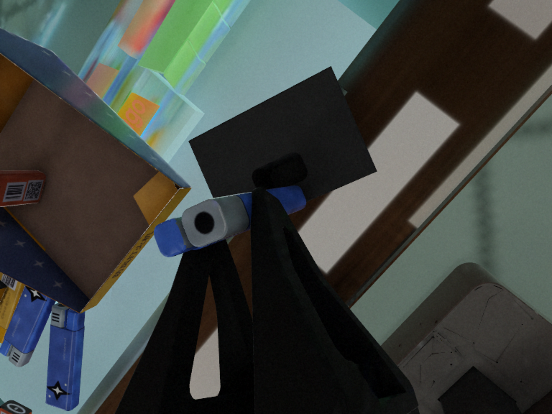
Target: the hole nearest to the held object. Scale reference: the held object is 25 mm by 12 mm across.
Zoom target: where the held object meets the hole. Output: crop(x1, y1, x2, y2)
crop(140, 80, 350, 290)
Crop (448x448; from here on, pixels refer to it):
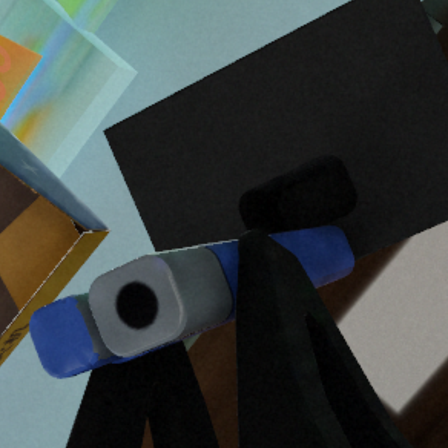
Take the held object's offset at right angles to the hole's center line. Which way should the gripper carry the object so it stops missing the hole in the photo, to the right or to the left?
It should carry it to the left.
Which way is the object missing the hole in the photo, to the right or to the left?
It's missing it to the right.
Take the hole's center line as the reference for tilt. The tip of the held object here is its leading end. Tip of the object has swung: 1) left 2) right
2
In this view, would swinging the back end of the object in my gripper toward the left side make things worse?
Yes
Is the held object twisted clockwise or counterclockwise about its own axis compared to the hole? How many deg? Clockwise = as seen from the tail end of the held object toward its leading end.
clockwise, 1 degree
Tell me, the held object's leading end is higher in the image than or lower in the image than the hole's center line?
lower
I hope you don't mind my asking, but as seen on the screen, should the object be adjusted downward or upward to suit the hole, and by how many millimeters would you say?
Upward, 14 mm
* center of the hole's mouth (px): (296, 202)
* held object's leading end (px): (300, 265)
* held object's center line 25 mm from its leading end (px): (259, 277)
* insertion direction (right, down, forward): [0.25, -0.10, 0.96]
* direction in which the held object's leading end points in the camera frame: [0.33, -0.10, 0.94]
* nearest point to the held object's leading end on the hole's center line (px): (284, 203)
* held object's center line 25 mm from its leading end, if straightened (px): (271, 278)
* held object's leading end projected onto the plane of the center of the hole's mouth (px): (311, 261)
